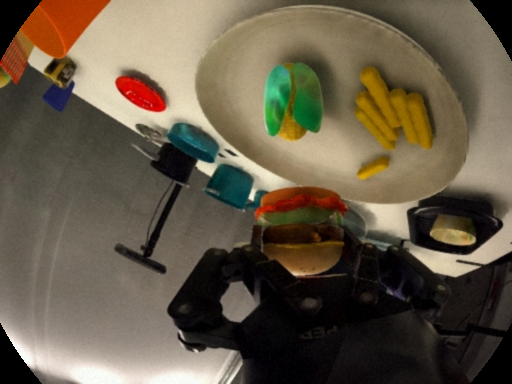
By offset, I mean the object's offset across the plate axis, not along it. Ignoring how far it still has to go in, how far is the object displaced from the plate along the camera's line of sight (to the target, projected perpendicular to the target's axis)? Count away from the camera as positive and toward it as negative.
+10.6 mm
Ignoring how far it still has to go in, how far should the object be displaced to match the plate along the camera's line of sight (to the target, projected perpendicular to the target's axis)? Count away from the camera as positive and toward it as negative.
-10.6 mm
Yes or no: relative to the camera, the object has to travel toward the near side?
Yes
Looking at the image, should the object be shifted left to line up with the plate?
No
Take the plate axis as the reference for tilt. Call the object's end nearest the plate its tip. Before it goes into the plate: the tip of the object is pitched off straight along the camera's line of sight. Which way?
Away from the lens
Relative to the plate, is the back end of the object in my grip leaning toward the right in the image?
Yes
